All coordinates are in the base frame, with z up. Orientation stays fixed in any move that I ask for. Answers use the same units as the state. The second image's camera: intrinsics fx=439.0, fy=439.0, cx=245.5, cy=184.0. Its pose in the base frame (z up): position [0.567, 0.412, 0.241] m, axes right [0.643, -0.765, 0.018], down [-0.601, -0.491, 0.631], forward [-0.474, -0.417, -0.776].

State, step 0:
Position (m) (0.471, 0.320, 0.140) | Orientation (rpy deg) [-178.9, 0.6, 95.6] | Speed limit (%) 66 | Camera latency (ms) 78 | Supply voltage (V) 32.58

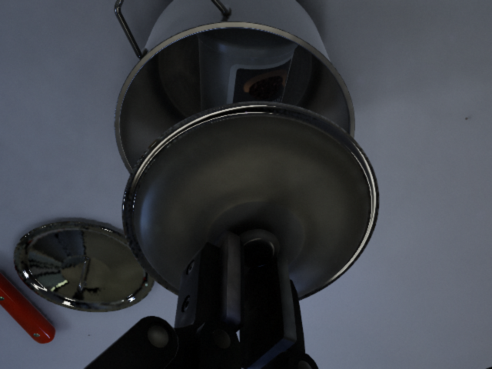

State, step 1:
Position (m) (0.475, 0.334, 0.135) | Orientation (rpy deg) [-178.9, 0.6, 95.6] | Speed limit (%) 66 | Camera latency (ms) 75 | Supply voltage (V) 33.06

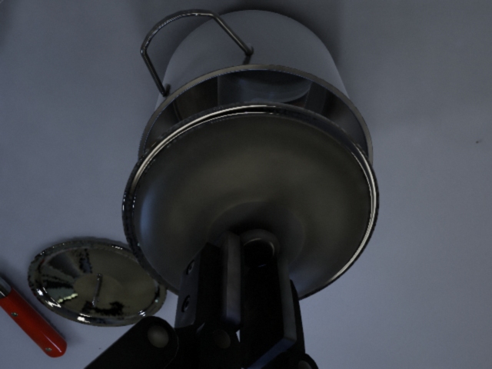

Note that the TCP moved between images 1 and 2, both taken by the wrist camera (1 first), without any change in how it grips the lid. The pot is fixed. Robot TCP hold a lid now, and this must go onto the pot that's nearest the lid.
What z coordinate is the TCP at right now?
0.135
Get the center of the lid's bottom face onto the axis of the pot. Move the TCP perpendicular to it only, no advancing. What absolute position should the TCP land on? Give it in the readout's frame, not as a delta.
(0.481, 0.336, 0.135)
